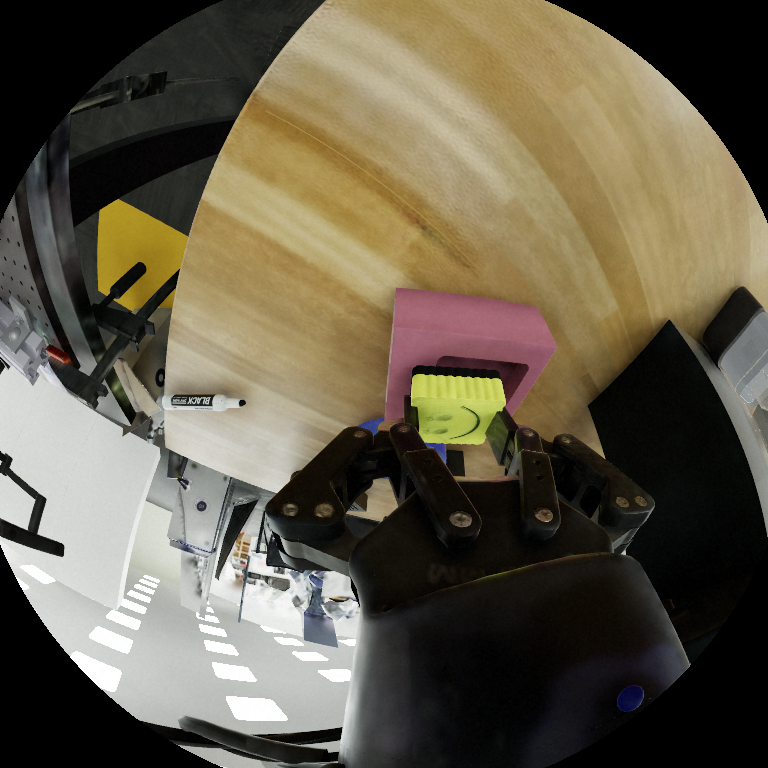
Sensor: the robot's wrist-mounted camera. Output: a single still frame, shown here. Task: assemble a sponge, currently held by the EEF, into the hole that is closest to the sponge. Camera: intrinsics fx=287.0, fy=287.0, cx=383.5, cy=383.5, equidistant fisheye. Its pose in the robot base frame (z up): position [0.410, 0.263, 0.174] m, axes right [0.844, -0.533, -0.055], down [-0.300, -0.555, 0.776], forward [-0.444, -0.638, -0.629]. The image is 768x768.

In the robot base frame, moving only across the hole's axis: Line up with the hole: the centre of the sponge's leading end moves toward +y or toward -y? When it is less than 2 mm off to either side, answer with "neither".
-y

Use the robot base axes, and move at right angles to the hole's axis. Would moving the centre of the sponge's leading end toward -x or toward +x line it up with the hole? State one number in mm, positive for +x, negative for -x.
13.4

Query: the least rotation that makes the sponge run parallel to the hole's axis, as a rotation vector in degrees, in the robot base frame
[0, 1, 0]

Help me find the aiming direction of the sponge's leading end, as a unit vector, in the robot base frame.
[0.02, 0.00, -1.00]

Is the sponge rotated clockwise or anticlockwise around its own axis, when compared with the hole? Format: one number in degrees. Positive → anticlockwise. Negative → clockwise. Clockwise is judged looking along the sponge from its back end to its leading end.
3.8

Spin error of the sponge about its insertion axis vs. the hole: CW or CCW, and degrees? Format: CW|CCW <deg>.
CCW 3.8

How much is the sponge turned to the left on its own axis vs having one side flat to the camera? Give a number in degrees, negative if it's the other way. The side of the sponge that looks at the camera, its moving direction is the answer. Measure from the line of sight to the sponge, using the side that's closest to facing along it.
-12.5
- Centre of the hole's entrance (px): [473, 390]
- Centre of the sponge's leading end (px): [450, 394]
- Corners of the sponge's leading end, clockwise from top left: [412, 364], [501, 369], [479, 417], [407, 414]
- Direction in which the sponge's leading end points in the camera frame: [0.08, -0.78, 0.62]
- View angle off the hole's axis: 53.4°
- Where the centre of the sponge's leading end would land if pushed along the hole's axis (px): [450, 392]
